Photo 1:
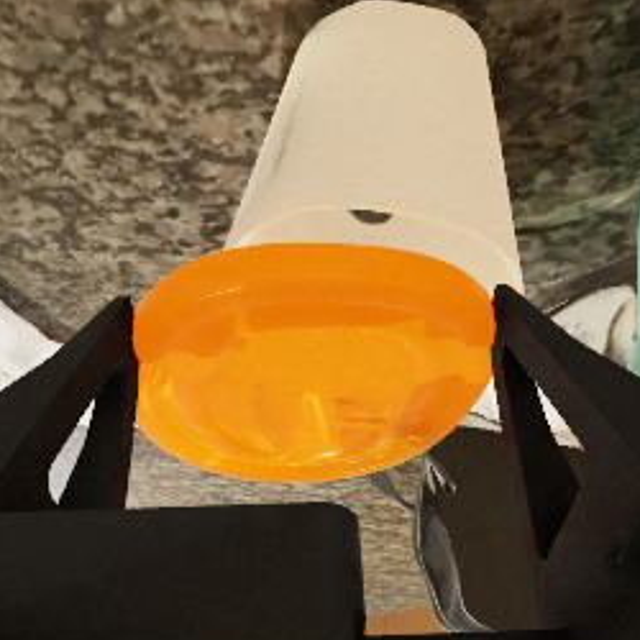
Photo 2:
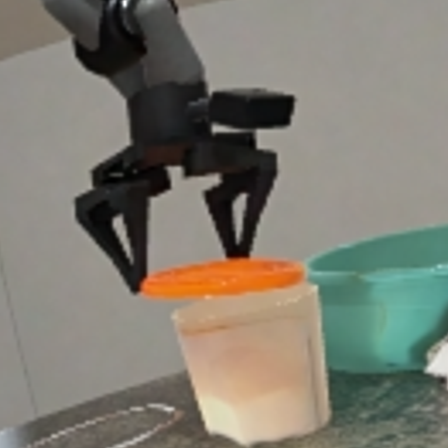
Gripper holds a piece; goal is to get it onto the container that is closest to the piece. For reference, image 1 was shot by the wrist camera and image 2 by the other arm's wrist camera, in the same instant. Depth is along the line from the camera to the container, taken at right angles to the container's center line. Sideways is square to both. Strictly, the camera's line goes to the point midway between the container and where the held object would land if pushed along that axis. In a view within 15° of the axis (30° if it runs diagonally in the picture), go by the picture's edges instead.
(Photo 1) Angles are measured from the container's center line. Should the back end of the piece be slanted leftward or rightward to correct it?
It should be slanted leftward.
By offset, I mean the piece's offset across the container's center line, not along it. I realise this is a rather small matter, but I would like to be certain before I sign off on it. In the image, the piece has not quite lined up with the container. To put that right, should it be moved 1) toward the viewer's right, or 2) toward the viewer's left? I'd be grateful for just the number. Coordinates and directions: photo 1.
1
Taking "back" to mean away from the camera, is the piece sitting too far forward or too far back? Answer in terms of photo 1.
too far forward
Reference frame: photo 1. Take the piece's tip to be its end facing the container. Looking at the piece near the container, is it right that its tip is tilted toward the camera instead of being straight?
Yes
